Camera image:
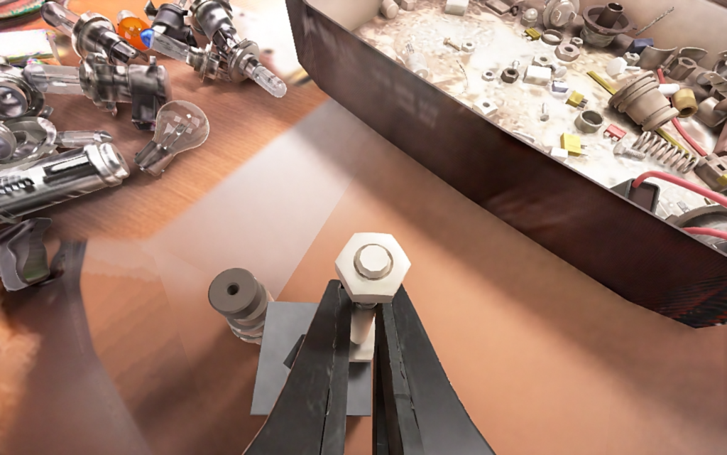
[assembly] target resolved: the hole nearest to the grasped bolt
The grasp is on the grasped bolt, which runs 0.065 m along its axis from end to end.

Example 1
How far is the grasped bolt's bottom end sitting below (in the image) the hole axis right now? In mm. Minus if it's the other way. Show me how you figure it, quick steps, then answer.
Leading end at (357, 338), hole at (315, 363)
Gap along the axis ≈ 0.4 mm
Pushed straight in, it lands at (357, 338)
Its miss has a component of 25.4 px toward the top of the picture
Scale that way ≈ 3.2 px/mm
Offset = 25.4 / 3.2 = 7.9 mm
=> -7.9

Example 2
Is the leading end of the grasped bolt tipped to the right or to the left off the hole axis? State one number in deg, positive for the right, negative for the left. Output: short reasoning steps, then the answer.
Leading end at (357, 338)
50 mm back along its center line: (367, 289)
If it were straight, that would be at (366, 290)
The difference has a component of 1.5 px to the right
At about 4.88 px/mm, that's 1.5 / 4.88 = 0.3 mm
Its upper end leans asin(0.3 / 50) = 0° that way
=> 0

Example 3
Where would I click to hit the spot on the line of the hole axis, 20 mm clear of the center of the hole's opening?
(309, 354)

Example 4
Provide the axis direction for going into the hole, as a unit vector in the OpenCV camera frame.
[-0.05, 0.49, 0.87]

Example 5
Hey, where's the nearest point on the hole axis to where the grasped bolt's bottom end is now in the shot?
(314, 363)
